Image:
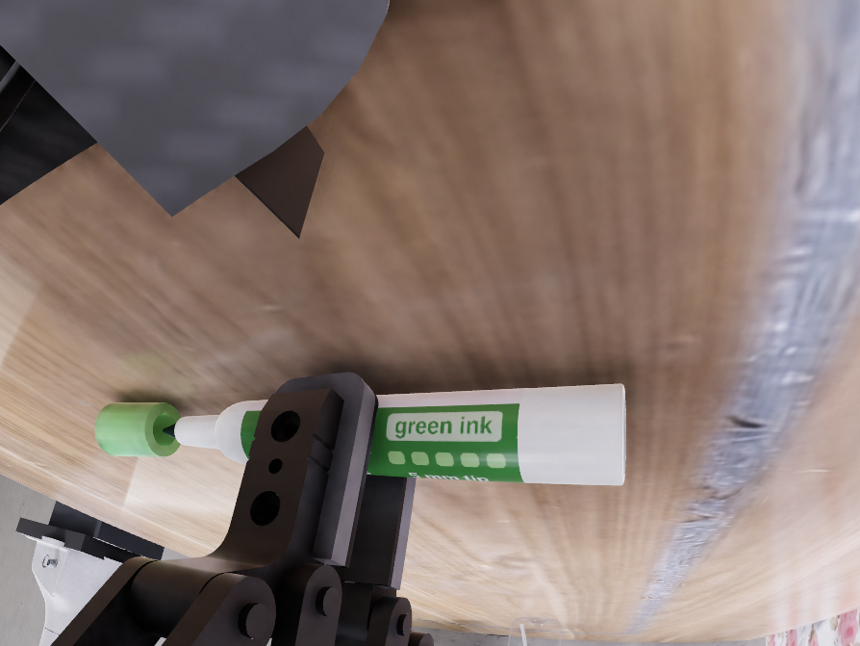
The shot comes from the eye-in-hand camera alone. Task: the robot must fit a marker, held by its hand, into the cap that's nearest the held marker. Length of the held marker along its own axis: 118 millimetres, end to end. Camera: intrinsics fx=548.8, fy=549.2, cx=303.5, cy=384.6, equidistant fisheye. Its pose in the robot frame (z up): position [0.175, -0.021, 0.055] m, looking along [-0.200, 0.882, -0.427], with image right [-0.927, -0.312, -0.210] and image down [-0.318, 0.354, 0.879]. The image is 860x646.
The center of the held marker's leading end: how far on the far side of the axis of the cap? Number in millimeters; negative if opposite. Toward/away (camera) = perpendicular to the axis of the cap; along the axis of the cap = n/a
0
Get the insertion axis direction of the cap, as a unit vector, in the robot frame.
[0.67, 0.74, -0.01]
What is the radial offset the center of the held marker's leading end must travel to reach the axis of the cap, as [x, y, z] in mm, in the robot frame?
[-0.2, 0.2, -0.3]
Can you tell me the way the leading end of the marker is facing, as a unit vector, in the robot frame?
[0.63, 0.77, -0.04]
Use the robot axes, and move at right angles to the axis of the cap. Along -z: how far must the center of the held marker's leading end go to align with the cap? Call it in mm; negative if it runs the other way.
0
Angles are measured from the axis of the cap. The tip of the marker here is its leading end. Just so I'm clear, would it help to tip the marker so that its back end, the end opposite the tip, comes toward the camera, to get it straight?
No
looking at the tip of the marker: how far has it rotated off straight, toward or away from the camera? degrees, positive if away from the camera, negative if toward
+3.5°
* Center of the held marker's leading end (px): [166, 430]
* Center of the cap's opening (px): [164, 430]
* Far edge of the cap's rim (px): [176, 430]
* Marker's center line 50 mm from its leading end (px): [310, 434]
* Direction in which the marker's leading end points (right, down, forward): [-0.82, 0.04, 0.57]
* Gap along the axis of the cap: 1 mm
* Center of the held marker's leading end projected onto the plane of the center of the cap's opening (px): [163, 430]
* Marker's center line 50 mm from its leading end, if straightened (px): [317, 431]
